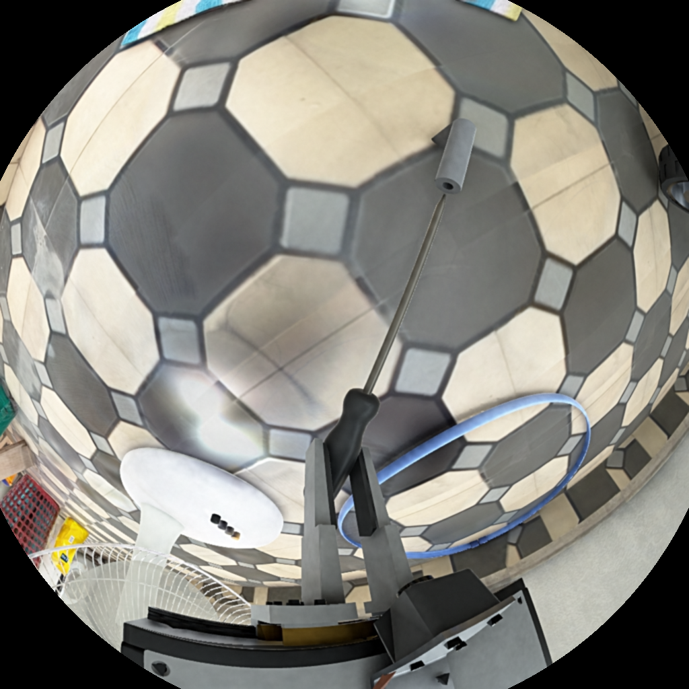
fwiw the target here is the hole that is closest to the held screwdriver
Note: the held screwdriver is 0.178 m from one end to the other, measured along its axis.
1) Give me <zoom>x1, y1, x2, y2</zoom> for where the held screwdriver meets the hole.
<zoom>400, 160, 500, 260</zoom>
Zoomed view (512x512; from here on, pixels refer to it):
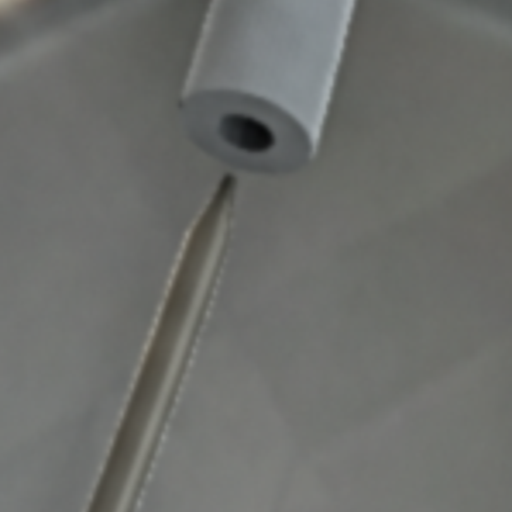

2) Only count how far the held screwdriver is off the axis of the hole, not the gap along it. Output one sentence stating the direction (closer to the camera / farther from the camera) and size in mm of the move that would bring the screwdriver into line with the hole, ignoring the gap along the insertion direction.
Move it 5.2 mm closer to the camera.

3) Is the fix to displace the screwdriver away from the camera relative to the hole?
No

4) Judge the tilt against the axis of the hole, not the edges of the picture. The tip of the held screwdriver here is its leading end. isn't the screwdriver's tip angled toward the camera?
yes

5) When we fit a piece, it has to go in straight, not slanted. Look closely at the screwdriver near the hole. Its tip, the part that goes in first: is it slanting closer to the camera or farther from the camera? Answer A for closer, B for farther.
A
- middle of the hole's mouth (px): (245, 133)
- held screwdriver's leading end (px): (230, 178)
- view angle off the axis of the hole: 55°
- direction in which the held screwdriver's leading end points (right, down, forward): [0.37, -0.92, -0.12]
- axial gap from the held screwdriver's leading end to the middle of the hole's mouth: 0.0024 m
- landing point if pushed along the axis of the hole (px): (235, 159)
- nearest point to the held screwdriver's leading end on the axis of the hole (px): (239, 151)
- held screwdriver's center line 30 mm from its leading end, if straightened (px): (148, 435)
